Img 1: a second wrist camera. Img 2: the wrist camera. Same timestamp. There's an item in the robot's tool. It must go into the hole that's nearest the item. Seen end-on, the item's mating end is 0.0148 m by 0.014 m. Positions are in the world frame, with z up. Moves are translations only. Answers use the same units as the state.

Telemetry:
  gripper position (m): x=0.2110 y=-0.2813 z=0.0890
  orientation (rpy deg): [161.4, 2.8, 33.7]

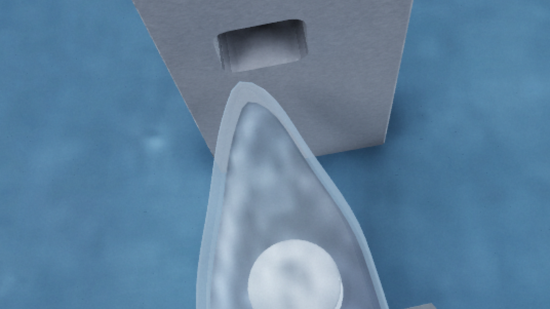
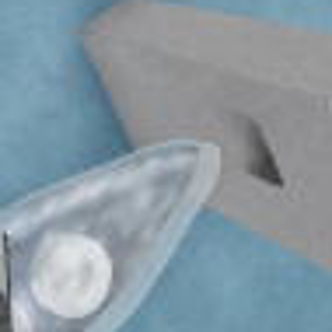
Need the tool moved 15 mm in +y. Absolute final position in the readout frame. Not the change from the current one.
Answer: x=0.2110 y=-0.2663 z=0.0890
